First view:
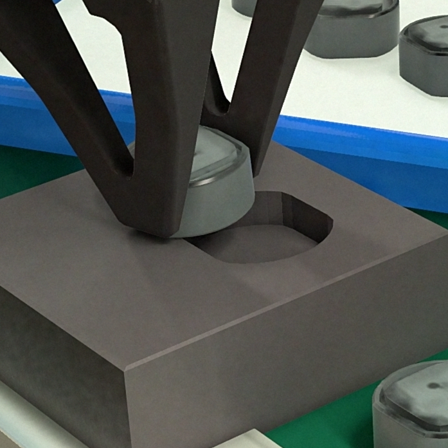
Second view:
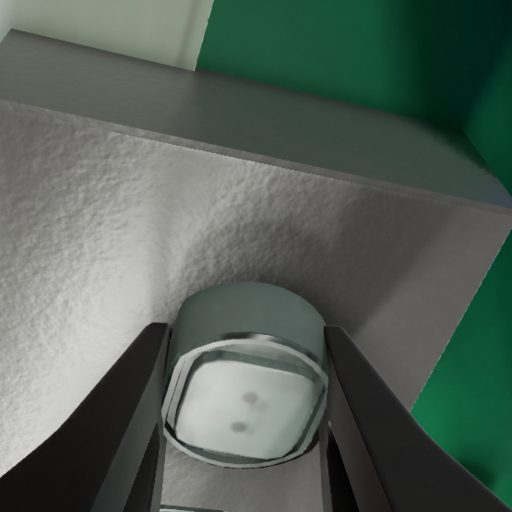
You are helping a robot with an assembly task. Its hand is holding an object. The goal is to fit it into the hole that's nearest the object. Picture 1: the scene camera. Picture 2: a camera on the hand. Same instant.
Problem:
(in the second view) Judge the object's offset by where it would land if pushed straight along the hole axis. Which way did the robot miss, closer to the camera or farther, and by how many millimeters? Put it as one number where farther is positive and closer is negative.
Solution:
-16.3 mm

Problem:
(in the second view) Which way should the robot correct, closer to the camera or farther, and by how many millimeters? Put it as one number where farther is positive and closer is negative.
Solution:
+16.3 mm

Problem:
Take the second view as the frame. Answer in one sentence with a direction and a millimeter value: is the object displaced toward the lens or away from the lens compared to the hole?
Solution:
It is displaced 16.3 mm toward the lens.

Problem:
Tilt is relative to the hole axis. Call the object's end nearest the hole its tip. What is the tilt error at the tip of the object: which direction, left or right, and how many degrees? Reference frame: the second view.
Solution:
Right, 4°

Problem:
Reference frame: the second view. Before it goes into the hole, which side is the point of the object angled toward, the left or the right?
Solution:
It's angled toward the right.
